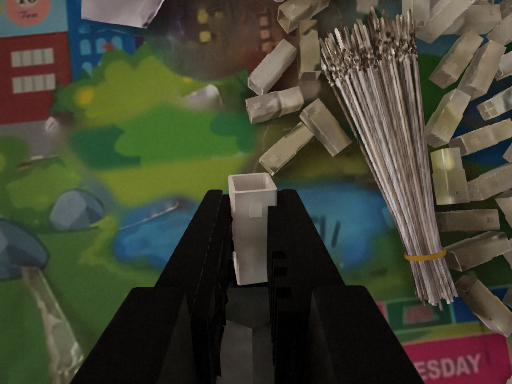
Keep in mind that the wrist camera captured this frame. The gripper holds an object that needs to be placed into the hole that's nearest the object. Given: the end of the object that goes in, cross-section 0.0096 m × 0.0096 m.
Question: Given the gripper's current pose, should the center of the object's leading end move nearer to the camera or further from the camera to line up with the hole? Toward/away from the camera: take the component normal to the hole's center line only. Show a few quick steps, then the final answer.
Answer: Leading end at (252, 271), hole at (251, 276)
Gap along the axis ≈ 2.5 mm
Pushed straight in, it lands at (252, 280)
Its miss has a component of 3.9 px nearer to the camera
Scale that way ≈ 1.77 px/mm
Offset = 3.9 / 1.77 = 2.2 mm
Final answer: Further
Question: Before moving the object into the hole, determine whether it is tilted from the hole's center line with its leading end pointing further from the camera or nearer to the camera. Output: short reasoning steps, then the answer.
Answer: If it were straight, the object would be seen about 64° from end-on
It's seen about 47° from end-on
Its tail end leans 64 - 47 = 17° nearer to the camera, so its leading end points further from the camera
Final answer: Further
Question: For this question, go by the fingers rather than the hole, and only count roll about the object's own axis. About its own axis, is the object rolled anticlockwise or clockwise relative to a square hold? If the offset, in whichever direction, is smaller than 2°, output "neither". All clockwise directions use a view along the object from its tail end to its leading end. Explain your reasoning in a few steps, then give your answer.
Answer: Across its leading end, its midline runs from (235, 273) to (268, 269)
Square in the fingers, that would run from (235, 271) to (268, 271)
So it's rolled about 10° anticlockwise
Final answer: Anticlockwise
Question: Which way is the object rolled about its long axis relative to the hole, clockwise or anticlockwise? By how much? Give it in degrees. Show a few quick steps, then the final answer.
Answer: Across its leading end, its midline runs from (235, 273) to (268, 269)
Matched to the hole, that would run from (235, 271) to (268, 270)
So it's rolled about 9° anticlockwise
Final answer: Anticlockwise, 9°
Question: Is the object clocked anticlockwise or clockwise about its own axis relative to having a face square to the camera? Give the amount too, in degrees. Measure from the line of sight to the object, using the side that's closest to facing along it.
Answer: Anticlockwise, 9°
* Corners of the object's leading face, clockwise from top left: (233, 262), (264, 258), (272, 281), (237, 285)
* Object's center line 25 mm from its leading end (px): (251, 186)
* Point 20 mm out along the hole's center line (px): (250, 205)
